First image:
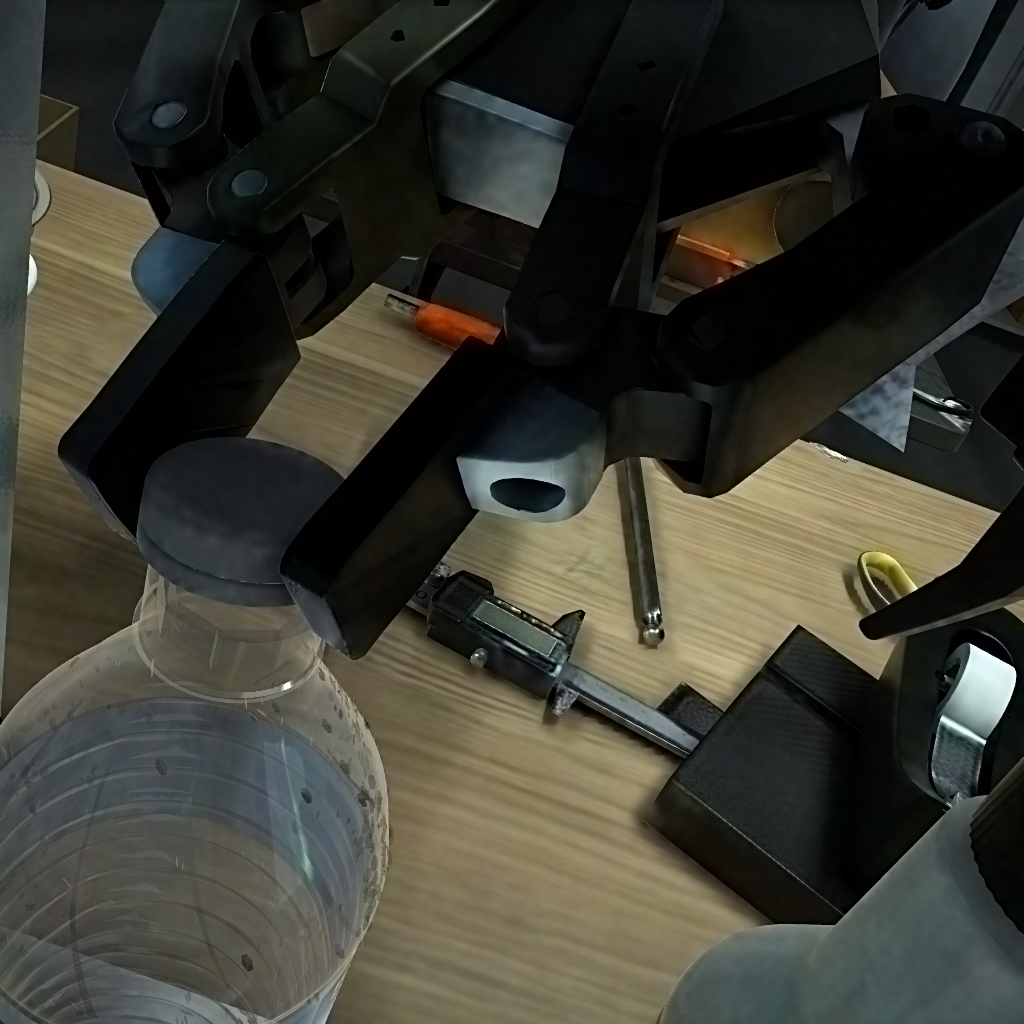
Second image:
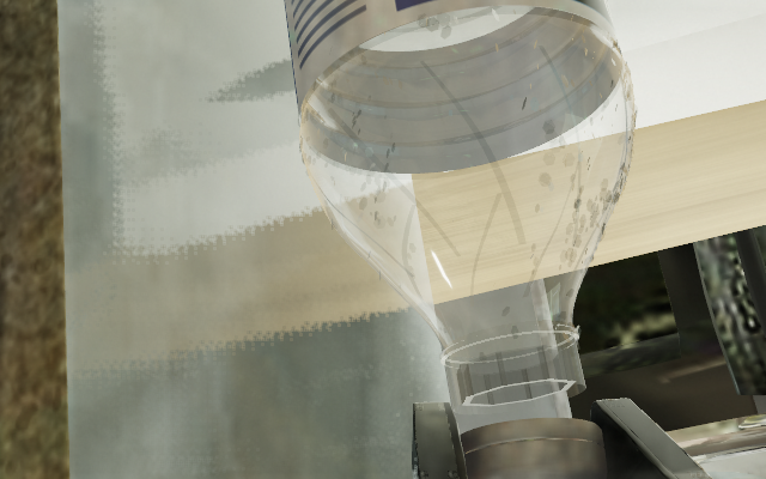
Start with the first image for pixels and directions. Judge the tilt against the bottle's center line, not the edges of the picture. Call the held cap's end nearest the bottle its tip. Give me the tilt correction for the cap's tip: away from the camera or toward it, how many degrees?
Away from the camera, 6.8°
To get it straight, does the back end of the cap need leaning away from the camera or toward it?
Toward the camera
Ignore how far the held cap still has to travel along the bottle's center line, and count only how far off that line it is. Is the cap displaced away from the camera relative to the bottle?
No
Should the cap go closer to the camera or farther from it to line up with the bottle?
Farther
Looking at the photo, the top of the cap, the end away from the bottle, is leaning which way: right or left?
left
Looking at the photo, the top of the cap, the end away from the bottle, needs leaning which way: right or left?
right
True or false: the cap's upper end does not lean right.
true
